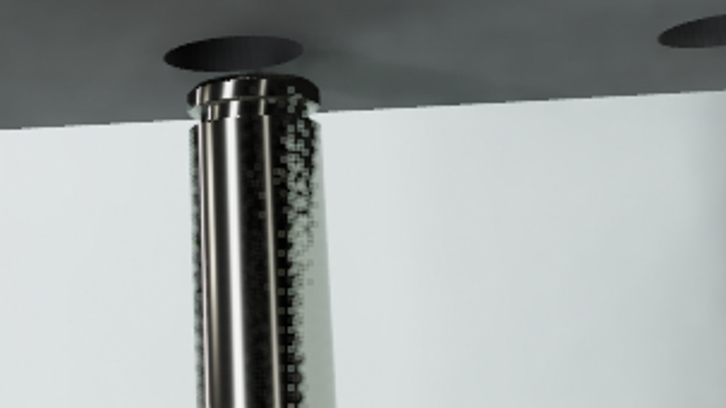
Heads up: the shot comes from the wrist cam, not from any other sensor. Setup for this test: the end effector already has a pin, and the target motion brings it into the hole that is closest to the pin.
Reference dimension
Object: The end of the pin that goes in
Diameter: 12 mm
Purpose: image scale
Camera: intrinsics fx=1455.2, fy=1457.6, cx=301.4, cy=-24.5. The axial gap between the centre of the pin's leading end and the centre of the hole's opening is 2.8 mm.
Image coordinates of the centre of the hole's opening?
(234, 54)
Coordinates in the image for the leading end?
(253, 87)
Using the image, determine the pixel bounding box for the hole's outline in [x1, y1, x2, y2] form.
[163, 35, 304, 71]
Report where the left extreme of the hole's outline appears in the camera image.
(163, 59)
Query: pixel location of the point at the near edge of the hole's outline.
(232, 36)
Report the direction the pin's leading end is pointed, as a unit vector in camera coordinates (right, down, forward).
[-0.05, -0.95, 0.30]
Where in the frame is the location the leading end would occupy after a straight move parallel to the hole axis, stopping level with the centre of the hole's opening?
(251, 57)
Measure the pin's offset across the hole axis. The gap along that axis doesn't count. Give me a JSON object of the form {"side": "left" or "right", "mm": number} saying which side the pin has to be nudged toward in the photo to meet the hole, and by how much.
{"side": "left", "mm": 2}
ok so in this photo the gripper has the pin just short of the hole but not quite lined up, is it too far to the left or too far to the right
too far to the right
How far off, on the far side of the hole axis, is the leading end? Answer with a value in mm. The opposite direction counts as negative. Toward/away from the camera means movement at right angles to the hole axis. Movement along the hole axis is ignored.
2
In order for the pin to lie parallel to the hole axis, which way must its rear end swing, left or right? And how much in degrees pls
2 degrees right
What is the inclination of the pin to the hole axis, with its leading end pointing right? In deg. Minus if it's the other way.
2
